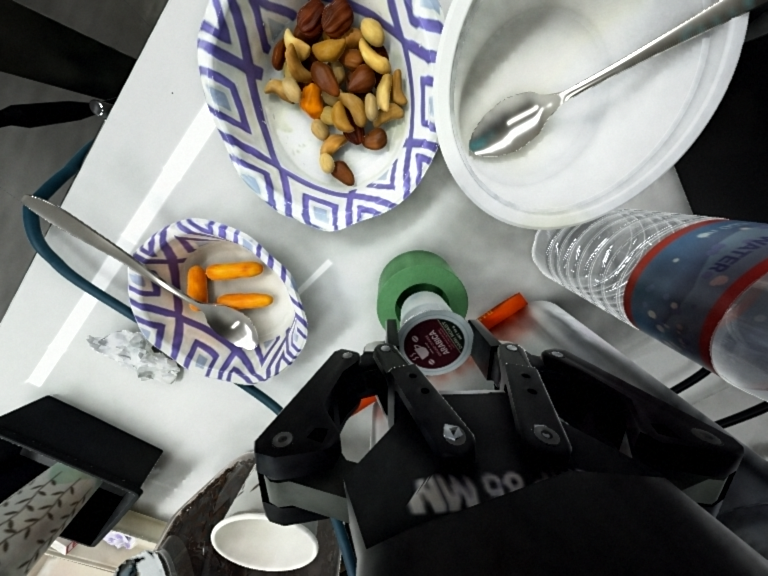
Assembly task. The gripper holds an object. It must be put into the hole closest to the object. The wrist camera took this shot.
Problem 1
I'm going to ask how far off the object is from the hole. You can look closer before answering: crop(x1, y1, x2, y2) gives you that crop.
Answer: crop(370, 270, 470, 370)
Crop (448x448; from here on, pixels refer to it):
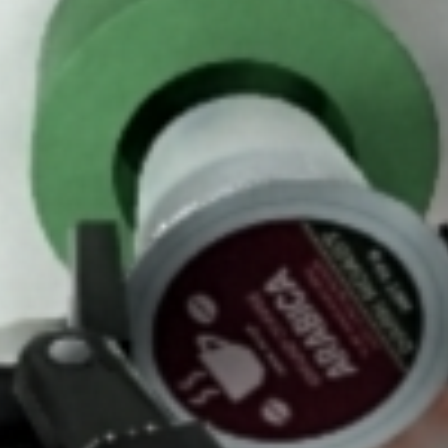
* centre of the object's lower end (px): (240, 185)
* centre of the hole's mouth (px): (233, 172)
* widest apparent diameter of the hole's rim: 246 px
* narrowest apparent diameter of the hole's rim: 214 px
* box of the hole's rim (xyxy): [112, 59, 355, 275]
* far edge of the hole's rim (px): (261, 271)
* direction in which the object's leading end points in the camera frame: [0.00, -0.39, 0.92]
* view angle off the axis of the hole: 29 degrees
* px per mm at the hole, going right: 5.6
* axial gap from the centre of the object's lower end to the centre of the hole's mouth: 0.12 cm
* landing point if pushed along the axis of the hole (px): (239, 181)
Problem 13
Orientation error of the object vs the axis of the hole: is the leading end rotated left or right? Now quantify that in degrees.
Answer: left, 1 degree
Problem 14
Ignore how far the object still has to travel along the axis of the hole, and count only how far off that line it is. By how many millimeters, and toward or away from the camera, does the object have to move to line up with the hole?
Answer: 2.2 mm toward the camera.
